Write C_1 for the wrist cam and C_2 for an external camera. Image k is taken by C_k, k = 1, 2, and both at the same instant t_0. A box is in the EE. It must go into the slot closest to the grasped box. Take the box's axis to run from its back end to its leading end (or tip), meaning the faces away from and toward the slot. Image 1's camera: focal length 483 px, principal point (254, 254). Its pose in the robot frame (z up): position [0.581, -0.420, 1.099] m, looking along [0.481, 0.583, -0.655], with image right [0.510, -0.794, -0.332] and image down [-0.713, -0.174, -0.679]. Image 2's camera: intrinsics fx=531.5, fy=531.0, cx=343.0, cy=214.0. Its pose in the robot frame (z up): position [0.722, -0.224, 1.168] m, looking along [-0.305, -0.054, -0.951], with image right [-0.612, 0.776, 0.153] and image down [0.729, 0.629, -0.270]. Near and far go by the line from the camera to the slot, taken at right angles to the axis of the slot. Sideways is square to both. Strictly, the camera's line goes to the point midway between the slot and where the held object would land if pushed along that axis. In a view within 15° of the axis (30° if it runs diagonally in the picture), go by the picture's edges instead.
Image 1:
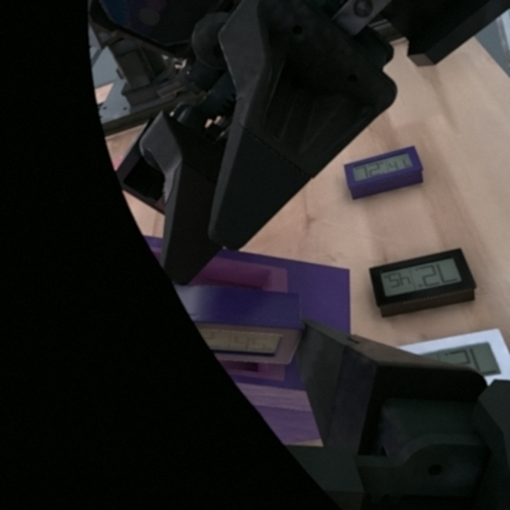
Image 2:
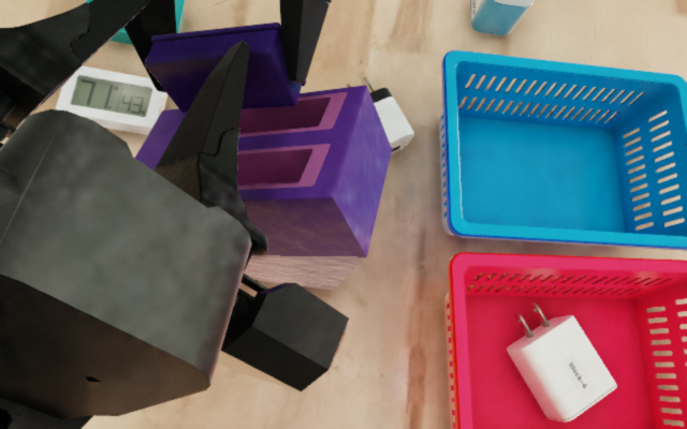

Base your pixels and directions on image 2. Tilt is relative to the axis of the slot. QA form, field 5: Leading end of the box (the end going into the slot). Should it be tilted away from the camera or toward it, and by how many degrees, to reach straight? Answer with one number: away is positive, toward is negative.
-8.8°
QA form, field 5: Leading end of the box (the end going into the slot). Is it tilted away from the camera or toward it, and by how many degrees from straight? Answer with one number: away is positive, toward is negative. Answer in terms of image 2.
8.8°
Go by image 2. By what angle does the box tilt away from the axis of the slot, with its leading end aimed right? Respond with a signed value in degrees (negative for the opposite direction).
-0.8
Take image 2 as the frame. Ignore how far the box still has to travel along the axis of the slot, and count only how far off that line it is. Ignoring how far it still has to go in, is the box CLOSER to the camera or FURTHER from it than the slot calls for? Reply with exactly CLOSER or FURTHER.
FURTHER
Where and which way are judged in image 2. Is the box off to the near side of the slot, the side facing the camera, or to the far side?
far
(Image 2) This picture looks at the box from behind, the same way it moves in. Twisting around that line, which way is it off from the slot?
Counterclockwise.
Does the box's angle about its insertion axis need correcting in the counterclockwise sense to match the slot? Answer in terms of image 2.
No.
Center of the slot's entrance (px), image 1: (198, 343)
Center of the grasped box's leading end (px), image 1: (217, 341)
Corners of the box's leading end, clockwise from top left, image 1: (147, 320), (288, 329), (288, 364), (141, 354)
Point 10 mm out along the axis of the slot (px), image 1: (201, 336)
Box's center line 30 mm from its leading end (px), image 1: (221, 307)
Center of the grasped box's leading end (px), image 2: (242, 98)
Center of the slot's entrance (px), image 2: (265, 117)
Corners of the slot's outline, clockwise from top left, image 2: (217, 110), (331, 97), (321, 126), (203, 137)
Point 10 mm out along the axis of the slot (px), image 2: (255, 101)
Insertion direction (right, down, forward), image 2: [0.34, 0.59, 0.73]
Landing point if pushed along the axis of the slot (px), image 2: (253, 116)
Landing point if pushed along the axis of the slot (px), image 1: (214, 349)
